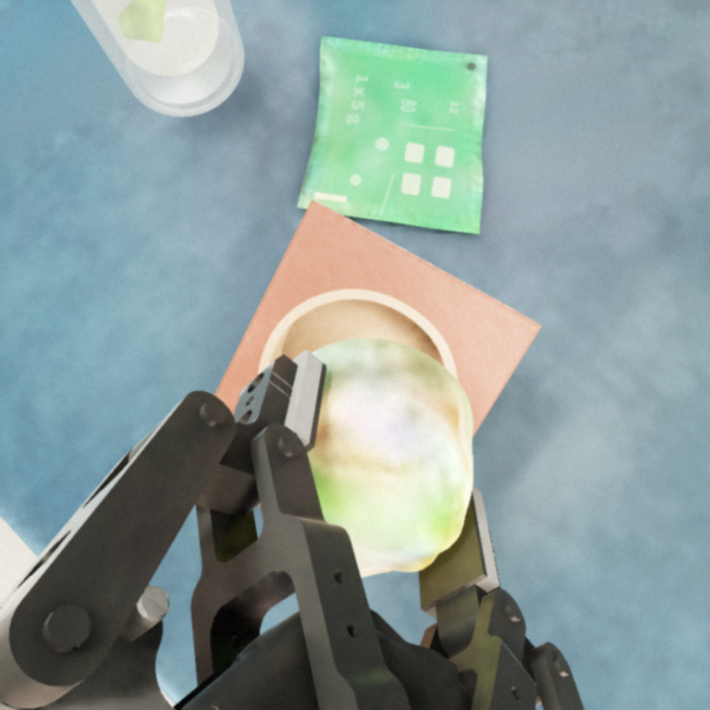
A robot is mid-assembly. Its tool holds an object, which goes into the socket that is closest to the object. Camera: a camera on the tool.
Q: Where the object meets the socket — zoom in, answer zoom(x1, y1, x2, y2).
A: zoom(140, 270, 550, 680)
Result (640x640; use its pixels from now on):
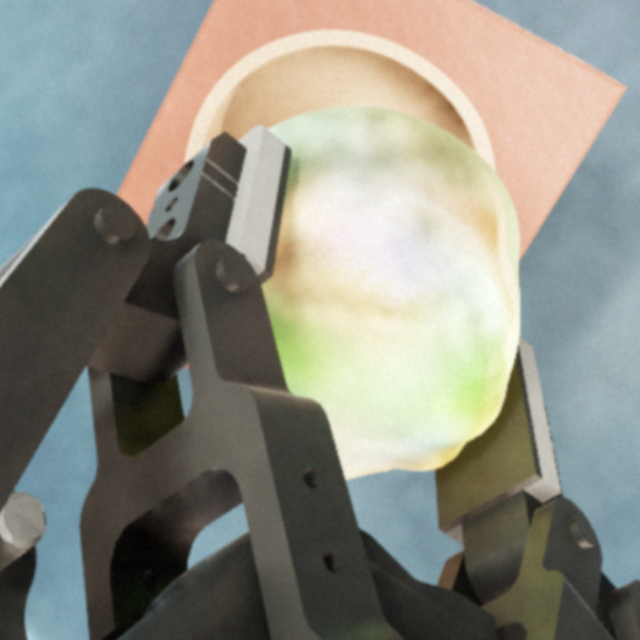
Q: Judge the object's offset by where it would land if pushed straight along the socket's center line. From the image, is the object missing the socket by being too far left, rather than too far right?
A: No
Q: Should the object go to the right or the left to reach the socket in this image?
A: The left
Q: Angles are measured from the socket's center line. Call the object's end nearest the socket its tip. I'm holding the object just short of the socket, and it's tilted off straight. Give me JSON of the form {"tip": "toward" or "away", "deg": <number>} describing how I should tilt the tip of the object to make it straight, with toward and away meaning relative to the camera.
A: {"tip": "away", "deg": 23.0}
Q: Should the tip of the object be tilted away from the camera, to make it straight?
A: Yes
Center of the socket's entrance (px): [338, 183]
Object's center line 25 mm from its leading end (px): [355, 309]
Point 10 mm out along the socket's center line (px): [335, 195]
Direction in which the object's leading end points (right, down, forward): [0.09, -0.57, 0.82]
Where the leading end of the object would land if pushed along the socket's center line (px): [367, 192]
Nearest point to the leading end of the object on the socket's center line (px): [331, 211]
